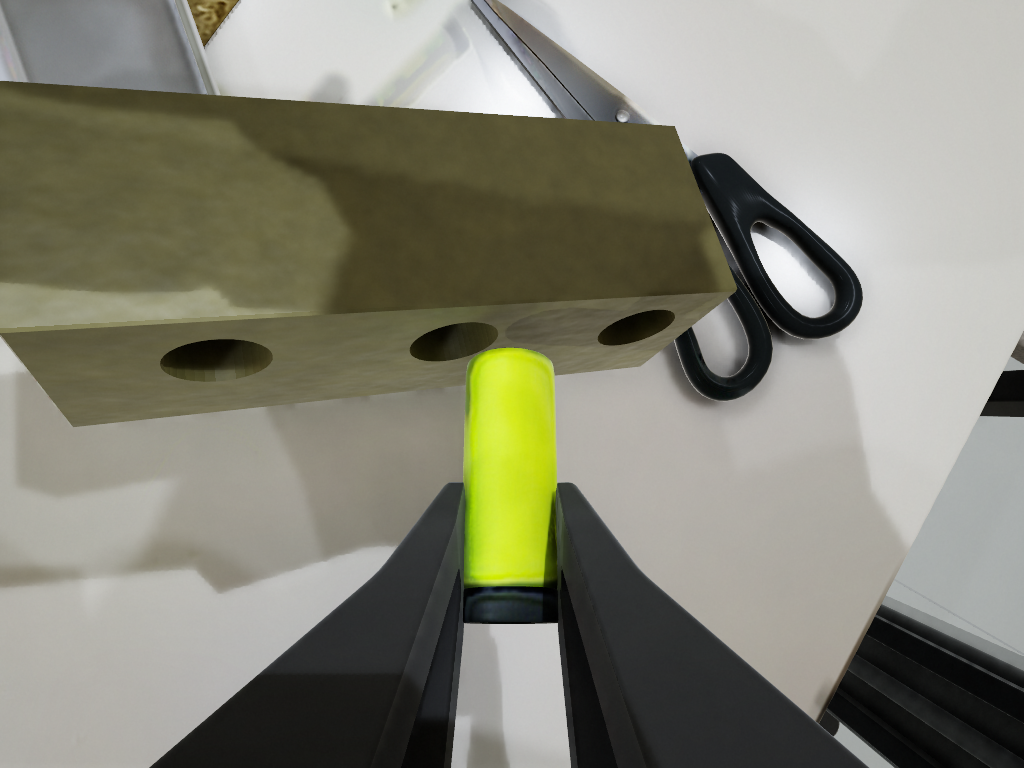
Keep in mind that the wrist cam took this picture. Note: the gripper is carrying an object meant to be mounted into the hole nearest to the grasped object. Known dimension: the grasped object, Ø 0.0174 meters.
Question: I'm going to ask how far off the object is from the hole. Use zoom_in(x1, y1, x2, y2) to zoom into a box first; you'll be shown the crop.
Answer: zoom_in(240, 160, 720, 640)
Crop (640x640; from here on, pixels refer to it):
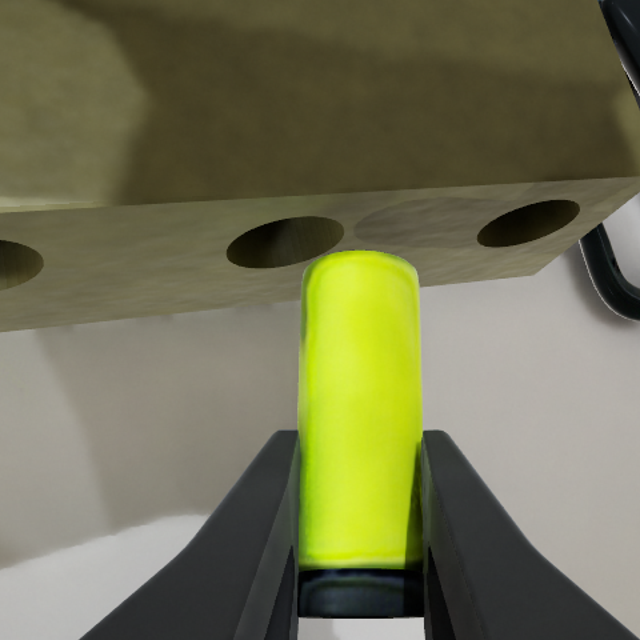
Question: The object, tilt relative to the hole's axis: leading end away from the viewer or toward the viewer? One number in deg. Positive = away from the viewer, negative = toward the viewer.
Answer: 3
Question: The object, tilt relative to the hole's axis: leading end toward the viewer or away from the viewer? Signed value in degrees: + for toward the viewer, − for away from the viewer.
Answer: -3
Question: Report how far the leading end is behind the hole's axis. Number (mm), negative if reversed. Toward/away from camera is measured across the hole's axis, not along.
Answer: -4.1
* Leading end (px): (360, 270)
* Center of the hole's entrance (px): (285, 243)
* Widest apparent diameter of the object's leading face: 115 px
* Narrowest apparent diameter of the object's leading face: 45 px
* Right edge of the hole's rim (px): (344, 229)
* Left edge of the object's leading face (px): (303, 272)
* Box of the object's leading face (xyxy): [302, 246, 417, 291]
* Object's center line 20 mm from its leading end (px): (360, 402)
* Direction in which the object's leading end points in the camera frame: [0.00, -0.93, 0.36]
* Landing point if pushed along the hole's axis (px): (347, 218)
